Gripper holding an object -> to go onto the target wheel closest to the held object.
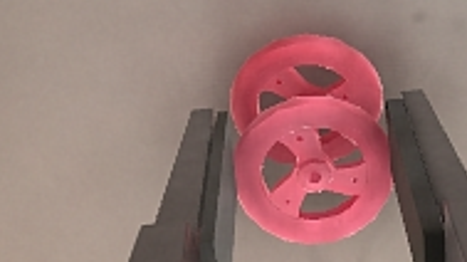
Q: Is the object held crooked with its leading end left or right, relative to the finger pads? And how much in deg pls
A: 0°

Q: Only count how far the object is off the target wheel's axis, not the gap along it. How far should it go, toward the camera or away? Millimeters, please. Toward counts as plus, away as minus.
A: +5.1 mm

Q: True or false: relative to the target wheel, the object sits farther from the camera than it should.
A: True

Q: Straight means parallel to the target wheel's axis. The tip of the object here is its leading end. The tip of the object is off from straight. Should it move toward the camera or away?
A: toward

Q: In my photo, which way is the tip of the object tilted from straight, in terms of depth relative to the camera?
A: Away from the camera

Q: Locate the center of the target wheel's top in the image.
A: x=306, y=109

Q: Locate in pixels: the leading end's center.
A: x=312, y=164

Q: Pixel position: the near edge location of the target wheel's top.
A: x=302, y=44

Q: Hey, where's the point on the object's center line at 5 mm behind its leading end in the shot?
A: x=314, y=177

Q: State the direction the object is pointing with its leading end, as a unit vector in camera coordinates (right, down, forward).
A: [-0.02, -0.34, 0.94]

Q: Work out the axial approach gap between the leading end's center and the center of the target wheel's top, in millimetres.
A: 10.7 mm

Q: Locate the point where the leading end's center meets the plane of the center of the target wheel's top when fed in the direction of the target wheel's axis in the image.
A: x=310, y=130
